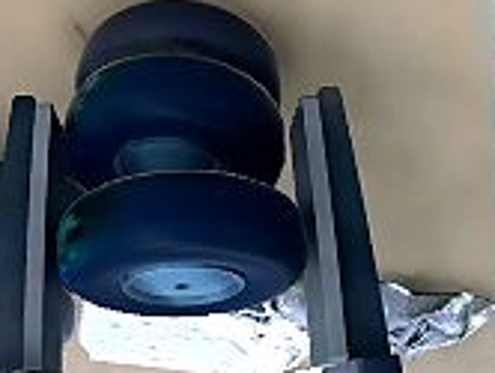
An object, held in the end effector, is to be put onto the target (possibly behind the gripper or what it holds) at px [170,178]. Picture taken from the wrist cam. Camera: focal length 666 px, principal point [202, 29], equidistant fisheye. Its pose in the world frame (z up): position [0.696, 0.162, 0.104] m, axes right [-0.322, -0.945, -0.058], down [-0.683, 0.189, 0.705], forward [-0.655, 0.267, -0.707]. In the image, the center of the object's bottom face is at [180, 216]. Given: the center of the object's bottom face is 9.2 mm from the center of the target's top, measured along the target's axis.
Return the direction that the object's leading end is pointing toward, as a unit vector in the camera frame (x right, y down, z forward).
[-0.05, -0.76, 0.65]
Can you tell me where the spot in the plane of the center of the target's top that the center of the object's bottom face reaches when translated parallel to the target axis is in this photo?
[184, 174]
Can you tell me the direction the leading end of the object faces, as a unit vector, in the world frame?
[0.11, 0.08, -0.99]
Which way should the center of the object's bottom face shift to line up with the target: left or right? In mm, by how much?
2.5 mm left
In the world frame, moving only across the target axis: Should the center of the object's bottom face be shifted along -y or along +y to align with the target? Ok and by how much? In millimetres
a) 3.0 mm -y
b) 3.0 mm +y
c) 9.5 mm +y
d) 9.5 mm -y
b
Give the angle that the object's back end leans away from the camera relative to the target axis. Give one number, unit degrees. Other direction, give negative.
4
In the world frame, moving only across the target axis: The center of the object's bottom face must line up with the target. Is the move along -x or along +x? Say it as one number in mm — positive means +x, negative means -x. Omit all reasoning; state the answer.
-0.7
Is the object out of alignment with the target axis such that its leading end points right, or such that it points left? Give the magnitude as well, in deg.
7° left
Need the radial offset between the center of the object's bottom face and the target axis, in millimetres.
3.1
